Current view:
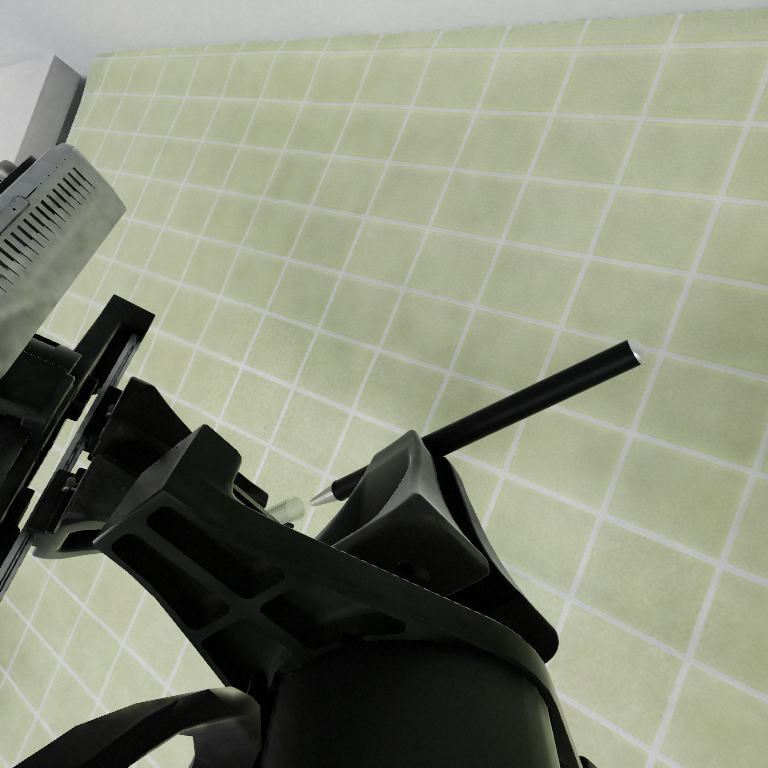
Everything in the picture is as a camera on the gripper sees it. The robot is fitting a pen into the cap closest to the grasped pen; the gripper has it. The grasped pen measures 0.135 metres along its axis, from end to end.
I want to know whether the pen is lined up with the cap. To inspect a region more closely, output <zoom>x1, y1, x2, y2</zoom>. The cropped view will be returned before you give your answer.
<zoom>260, 460, 360, 560</zoom>
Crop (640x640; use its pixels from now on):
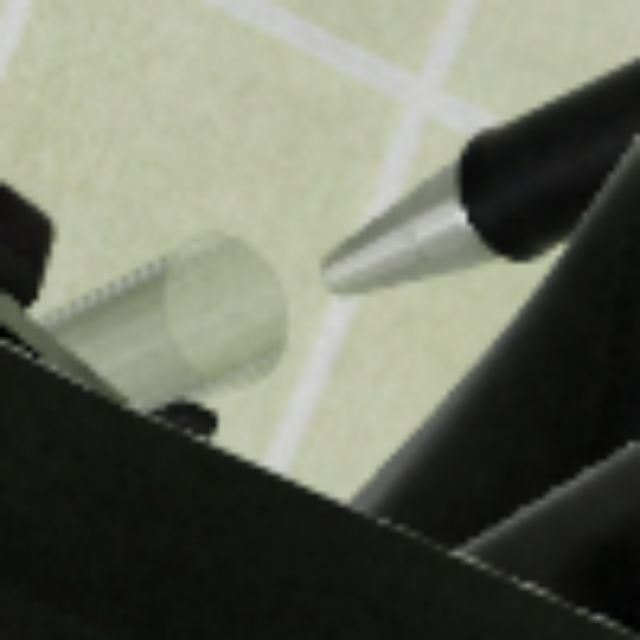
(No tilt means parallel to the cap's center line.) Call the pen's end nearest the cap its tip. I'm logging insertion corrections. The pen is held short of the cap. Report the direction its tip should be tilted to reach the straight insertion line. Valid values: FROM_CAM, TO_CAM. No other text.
FROM_CAM
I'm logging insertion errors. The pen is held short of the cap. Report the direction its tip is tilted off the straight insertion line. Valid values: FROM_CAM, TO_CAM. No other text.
TO_CAM
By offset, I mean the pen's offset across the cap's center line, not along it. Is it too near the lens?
No
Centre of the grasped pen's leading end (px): (337, 275)
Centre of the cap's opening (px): (226, 309)
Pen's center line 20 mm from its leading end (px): (558, 172)
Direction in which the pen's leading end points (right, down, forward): [-0.74, 0.43, 0.52]
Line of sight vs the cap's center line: 40°
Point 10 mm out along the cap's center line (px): (324, 263)
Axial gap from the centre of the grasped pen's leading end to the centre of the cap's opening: 1 mm
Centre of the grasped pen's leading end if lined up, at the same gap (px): (240, 303)
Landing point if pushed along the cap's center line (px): (322, 282)
